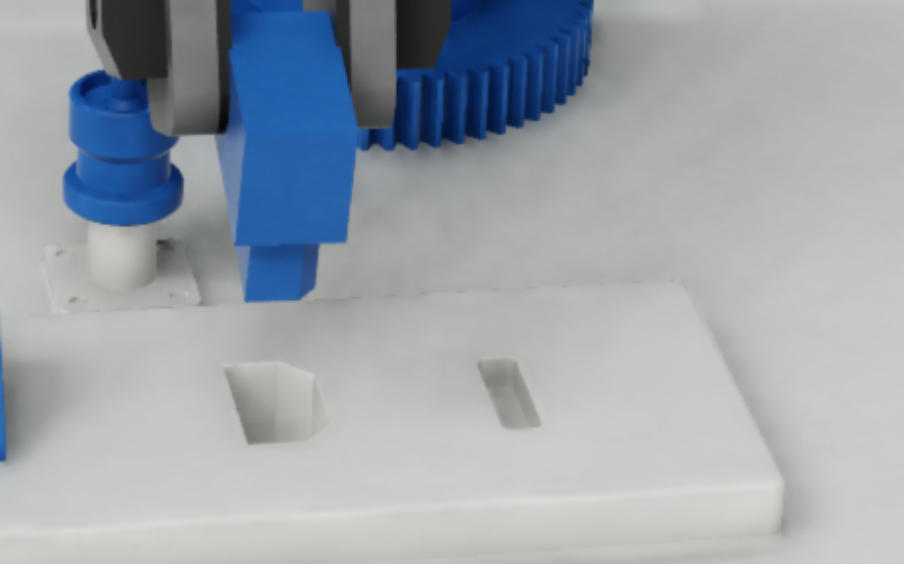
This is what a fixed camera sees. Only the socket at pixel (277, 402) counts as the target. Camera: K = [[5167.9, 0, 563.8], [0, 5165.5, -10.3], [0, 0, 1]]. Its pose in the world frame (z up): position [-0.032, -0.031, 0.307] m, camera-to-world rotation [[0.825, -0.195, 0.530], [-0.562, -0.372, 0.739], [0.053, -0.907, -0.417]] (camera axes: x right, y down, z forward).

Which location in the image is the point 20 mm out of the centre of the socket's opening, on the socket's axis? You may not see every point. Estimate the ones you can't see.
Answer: (282, 248)

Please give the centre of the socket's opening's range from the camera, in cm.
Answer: 59.8 cm

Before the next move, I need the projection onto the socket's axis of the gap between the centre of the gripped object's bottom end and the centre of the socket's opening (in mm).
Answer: 24.7

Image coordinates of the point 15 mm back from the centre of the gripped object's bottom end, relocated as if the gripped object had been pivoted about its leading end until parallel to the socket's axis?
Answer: (275, 131)

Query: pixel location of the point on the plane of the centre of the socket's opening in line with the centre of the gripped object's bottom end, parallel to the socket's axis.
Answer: (265, 445)

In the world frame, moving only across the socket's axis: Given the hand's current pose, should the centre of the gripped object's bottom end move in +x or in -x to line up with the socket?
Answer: +x

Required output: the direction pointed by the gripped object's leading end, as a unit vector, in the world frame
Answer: [0.08, 0.21, -0.97]

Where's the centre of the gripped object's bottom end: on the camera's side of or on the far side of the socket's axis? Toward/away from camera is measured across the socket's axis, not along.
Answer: camera's side

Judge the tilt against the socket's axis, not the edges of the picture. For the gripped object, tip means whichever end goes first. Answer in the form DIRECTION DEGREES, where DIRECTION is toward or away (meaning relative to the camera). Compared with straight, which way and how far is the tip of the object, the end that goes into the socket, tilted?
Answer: away 13

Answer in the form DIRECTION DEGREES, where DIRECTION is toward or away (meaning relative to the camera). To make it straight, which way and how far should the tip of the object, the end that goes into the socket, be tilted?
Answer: toward 13

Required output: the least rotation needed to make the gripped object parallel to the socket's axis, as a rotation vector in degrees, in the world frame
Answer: [-12, 4, 0]

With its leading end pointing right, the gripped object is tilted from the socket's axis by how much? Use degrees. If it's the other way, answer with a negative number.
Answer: -3
